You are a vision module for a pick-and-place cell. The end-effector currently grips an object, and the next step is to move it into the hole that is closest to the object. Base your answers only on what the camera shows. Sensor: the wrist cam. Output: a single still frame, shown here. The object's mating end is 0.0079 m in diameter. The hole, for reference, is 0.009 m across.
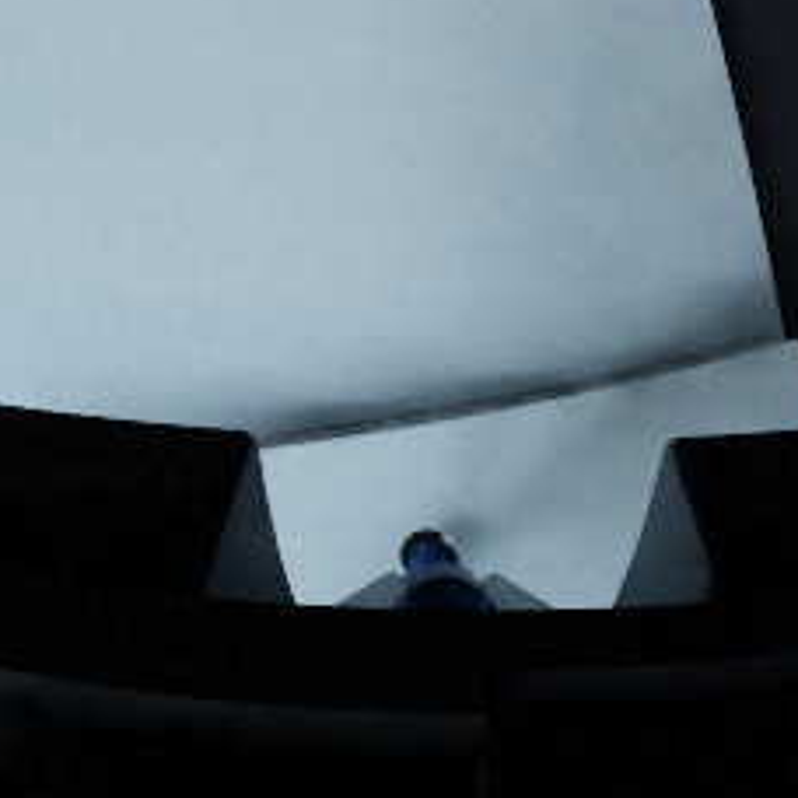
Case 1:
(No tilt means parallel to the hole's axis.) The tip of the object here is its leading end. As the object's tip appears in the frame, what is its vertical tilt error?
Tip tilted up
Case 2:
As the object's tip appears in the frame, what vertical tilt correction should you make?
Tip tilted down
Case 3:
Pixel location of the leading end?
[433, 562]
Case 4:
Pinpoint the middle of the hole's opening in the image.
[427, 554]
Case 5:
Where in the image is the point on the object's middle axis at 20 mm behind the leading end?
[441, 599]
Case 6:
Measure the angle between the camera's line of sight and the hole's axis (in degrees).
14°
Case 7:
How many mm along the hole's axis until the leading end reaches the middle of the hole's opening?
Can't tell exactly from nearly end-on: about 0 to 14 mm. A side view would help.
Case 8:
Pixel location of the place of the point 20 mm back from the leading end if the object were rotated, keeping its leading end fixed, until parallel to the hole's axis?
[454, 588]
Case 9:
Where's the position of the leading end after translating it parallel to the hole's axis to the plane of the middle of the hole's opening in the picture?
[429, 555]
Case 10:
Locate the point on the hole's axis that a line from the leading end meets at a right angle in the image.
[432, 561]
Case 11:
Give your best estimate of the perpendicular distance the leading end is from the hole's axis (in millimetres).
0.3 mm
